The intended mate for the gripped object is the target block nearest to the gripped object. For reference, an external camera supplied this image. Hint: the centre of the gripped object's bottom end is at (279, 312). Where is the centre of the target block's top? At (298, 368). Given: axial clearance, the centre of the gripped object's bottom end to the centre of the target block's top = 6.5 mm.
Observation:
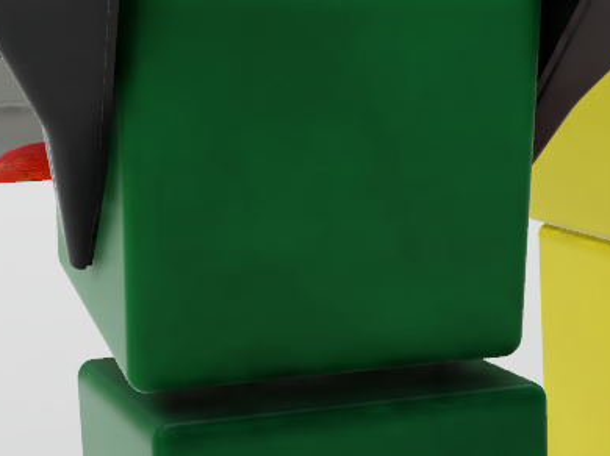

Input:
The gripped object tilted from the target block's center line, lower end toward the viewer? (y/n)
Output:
No

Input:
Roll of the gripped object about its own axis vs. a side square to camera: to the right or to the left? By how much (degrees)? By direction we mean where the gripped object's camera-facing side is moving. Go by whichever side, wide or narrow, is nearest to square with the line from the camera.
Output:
16° right

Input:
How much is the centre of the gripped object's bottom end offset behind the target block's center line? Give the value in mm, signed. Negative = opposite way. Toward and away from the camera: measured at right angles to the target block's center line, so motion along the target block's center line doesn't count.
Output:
5.1

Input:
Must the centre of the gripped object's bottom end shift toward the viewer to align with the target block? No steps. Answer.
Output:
Yes

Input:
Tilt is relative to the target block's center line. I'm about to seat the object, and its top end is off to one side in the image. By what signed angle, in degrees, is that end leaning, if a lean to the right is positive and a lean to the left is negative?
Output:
3°

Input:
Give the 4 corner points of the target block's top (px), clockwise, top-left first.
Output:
(75, 356), (412, 320), (548, 380), (156, 427)

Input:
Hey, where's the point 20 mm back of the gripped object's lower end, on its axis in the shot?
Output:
(279, 164)

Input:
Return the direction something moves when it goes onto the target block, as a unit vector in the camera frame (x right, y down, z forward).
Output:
[0.05, 0.97, 0.23]

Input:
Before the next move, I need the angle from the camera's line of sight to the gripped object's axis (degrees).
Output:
70

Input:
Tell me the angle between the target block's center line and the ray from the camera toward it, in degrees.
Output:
79

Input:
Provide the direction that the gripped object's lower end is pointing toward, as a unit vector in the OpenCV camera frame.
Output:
[-0.01, 0.92, 0.40]

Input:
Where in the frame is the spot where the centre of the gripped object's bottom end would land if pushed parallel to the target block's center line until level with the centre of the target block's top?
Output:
(281, 361)
